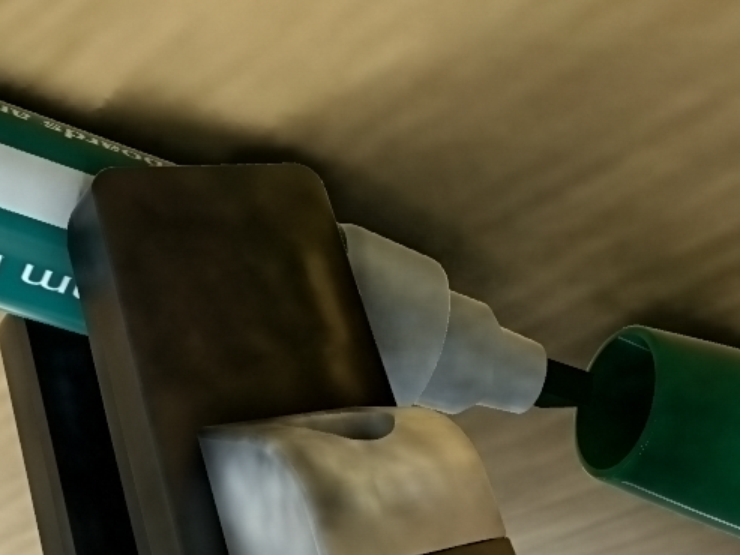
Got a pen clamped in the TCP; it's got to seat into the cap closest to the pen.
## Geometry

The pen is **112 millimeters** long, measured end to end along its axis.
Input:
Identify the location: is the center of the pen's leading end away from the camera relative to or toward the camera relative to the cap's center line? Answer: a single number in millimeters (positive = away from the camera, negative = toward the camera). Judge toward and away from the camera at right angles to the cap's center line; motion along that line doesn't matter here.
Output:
3

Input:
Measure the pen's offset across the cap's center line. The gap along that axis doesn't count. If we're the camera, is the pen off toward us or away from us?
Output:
away from us

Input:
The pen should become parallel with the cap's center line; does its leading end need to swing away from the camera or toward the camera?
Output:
Toward

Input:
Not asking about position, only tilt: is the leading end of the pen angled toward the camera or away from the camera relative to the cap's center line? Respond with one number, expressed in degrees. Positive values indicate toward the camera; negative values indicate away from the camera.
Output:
-2

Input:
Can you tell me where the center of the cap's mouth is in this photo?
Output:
(614, 400)

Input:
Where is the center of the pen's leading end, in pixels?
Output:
(583, 392)

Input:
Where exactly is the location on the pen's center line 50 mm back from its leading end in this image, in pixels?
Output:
(109, 236)

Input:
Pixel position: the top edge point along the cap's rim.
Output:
(634, 334)

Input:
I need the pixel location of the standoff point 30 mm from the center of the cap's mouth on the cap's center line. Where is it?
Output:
(338, 310)

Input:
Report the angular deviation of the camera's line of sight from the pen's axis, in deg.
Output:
60°

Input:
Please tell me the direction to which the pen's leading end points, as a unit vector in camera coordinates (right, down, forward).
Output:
[0.89, 0.33, 0.32]

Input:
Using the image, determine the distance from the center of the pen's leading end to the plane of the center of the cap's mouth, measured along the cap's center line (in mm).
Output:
2 mm

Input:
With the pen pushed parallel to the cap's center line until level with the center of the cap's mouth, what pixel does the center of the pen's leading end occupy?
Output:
(599, 398)

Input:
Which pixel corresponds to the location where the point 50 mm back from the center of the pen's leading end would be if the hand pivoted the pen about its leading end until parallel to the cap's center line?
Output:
(106, 237)
